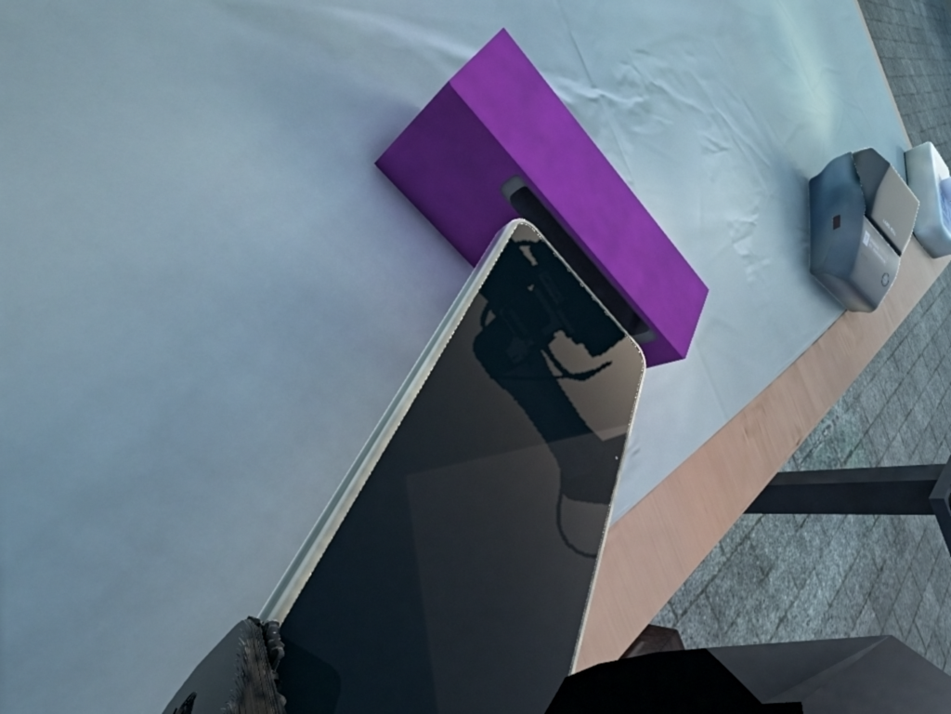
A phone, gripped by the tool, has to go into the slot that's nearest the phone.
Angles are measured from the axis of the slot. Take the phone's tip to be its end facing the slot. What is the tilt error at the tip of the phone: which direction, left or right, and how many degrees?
Left, 4.0°
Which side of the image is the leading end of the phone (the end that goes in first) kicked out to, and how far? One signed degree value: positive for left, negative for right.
4.0°
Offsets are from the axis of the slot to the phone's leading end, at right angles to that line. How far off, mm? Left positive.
-4 mm
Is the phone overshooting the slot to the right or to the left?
right
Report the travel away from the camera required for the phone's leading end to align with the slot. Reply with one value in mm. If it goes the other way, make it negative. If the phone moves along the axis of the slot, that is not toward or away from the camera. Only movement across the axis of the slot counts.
3
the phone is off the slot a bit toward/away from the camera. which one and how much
toward, 3 mm
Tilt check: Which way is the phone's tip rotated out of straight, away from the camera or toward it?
The tip is rotated 7.7° away from the camera.
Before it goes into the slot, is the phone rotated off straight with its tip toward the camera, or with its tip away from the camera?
It's rotated with its tip away from the camera.
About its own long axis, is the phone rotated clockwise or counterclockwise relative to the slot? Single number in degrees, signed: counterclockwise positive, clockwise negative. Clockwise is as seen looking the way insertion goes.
-0.2
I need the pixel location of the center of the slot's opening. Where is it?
(581, 266)
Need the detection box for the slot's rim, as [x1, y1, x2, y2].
[506, 184, 650, 337]
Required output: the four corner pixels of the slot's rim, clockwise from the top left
(506, 198), (525, 184), (650, 330), (629, 337)
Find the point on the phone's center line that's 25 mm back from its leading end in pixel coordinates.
(562, 335)
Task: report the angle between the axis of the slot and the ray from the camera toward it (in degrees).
44.8
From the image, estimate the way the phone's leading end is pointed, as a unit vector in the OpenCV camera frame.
[0.36, -0.67, 0.65]
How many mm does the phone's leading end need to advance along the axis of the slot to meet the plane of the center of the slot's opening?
15 mm
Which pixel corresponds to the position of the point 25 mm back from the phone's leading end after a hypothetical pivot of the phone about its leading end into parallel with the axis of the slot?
(555, 338)
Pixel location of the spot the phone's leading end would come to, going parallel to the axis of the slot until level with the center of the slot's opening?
(593, 266)
